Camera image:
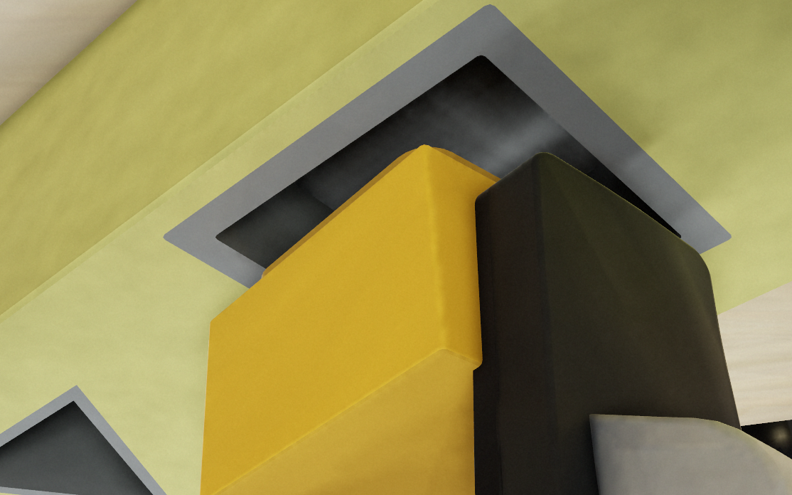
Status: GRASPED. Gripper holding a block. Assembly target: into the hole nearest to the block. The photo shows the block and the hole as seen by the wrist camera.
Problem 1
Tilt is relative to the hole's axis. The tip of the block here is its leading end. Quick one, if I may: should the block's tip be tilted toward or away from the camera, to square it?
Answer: Away
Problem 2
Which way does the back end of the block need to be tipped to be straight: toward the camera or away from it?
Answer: The back end needs to be tipped toward the camera.
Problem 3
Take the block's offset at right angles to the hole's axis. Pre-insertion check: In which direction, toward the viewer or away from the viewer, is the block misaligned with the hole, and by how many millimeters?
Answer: Away from the viewer, 2.2 mm
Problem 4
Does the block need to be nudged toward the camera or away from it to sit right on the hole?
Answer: Toward it
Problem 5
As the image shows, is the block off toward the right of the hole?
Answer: No
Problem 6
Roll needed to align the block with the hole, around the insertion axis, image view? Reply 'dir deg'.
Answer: cw 9
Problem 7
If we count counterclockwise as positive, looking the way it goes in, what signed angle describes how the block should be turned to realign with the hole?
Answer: -9°
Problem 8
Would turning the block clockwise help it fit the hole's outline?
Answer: Yes.
